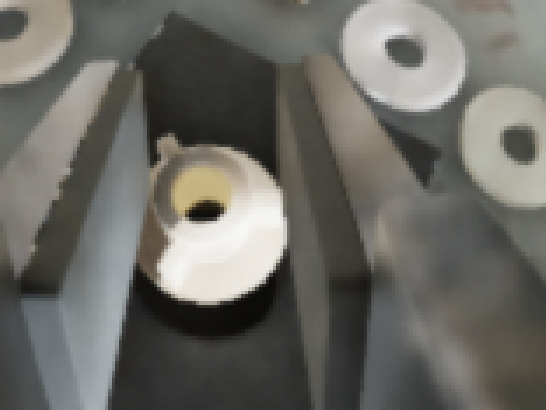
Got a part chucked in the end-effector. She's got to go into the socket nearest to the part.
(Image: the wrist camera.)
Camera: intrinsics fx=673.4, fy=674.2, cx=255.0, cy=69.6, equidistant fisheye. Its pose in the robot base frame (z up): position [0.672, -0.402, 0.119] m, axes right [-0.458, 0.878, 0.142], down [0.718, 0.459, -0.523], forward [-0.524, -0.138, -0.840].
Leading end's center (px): (208, 224)
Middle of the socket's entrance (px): (209, 260)
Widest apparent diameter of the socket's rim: 159 px
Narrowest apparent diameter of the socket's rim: 150 px
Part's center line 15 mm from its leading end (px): (203, 200)
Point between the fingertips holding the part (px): (211, 125)
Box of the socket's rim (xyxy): [129, 187, 288, 339]
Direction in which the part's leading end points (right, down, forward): [-0.03, 0.43, 0.90]
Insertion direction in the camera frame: [-0.14, 0.52, 0.84]
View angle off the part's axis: 12 degrees
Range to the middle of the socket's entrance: 10.5 cm
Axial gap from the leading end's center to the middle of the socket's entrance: 0.41 cm
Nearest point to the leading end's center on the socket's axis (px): (212, 253)
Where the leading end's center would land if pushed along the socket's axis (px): (206, 233)

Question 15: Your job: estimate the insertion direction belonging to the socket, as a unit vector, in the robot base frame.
[0.00, 0.00, -1.00]

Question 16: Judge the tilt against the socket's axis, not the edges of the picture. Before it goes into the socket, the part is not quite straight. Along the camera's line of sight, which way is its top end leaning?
Toward the camera

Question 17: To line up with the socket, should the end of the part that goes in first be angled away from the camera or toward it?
toward

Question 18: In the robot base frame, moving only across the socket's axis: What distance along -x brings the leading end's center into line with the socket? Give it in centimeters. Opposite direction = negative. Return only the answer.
-0.37

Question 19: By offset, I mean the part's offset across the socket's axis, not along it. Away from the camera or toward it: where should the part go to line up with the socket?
Toward it

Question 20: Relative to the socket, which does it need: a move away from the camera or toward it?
toward
